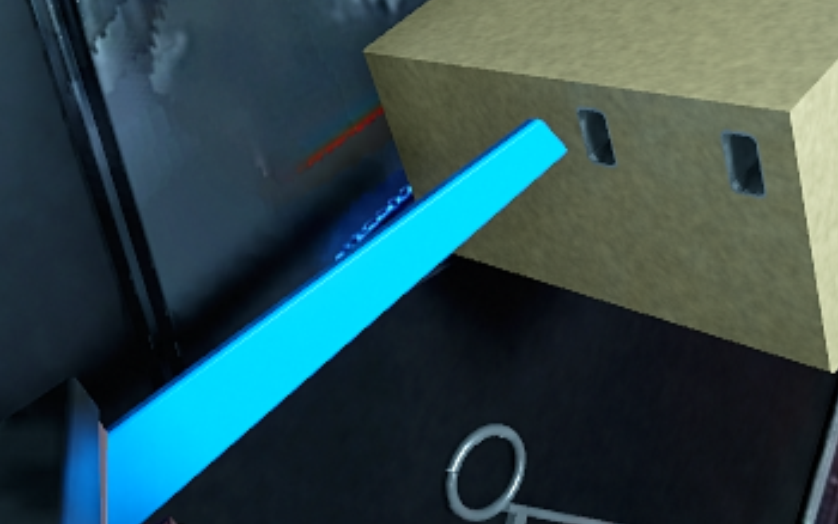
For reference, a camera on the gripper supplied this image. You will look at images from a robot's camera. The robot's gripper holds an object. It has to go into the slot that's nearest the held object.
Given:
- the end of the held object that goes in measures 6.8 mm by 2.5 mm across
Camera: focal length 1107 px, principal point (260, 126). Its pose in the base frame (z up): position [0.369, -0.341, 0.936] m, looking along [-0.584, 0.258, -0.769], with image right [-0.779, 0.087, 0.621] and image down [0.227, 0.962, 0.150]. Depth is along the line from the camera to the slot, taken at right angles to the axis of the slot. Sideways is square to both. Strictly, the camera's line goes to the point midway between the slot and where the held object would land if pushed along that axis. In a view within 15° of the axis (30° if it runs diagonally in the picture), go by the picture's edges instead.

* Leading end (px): (552, 132)
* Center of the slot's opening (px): (596, 137)
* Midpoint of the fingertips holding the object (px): (75, 511)
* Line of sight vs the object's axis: 66 deg
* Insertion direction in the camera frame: [0.71, -0.53, 0.47]
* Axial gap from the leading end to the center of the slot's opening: 6.4 mm
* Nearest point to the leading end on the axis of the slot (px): (568, 164)
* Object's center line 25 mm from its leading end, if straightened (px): (426, 247)
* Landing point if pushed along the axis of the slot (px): (581, 105)
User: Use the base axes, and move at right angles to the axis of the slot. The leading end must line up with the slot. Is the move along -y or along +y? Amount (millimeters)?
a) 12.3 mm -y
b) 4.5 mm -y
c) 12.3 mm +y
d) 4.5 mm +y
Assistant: d
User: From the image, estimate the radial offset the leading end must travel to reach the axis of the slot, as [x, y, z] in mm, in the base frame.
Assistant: [-1.6, 4.5, 1.1]
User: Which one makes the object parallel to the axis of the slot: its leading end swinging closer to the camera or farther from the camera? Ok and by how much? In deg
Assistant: 15 deg farther
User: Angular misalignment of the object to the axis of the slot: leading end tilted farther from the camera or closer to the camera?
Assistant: Closer
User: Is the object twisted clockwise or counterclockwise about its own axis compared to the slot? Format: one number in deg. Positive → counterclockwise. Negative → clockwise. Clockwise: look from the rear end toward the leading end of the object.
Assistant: +16
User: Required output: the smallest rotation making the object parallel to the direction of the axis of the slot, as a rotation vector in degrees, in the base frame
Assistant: [4, -13, -7]
